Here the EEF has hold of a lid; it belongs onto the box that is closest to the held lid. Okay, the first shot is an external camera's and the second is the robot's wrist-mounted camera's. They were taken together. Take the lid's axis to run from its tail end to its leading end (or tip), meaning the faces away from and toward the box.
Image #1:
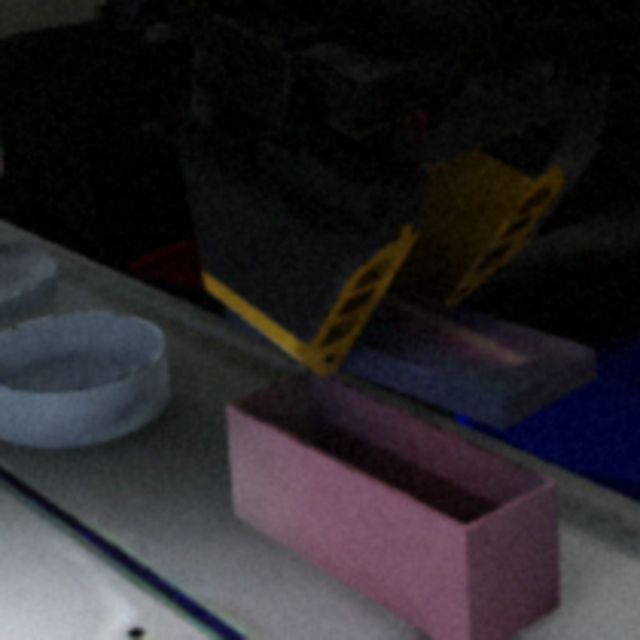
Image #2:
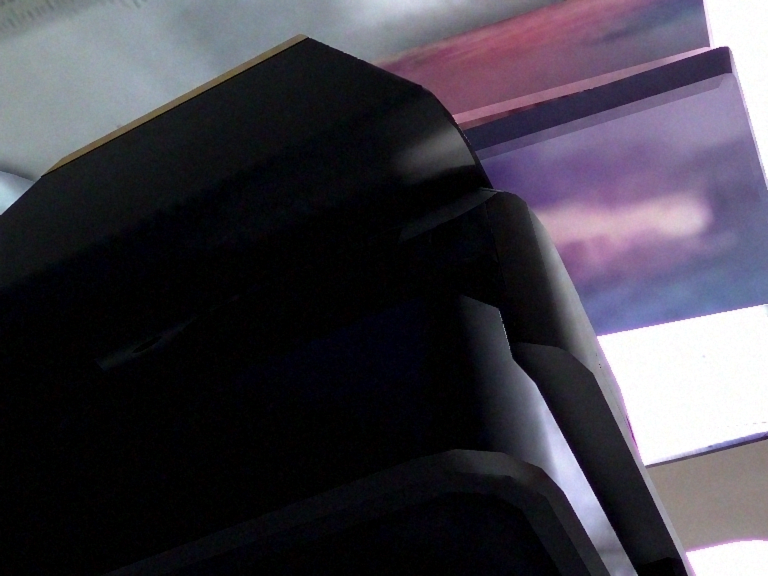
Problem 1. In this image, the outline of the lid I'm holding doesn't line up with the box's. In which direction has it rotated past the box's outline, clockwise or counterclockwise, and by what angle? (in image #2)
Counterclockwise, 4°.
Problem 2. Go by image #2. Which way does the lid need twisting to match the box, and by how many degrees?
Clockwise, 4°
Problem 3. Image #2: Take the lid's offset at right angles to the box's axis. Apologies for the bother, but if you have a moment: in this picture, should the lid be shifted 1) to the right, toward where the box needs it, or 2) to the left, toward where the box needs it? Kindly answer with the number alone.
1
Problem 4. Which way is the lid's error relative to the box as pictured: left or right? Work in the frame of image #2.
Left
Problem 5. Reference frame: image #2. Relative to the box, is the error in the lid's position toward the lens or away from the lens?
Toward the lens
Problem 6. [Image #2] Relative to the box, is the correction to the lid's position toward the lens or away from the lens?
Away from the lens
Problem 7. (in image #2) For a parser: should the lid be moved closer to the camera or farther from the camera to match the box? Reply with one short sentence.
It should be moved farther from the camera.
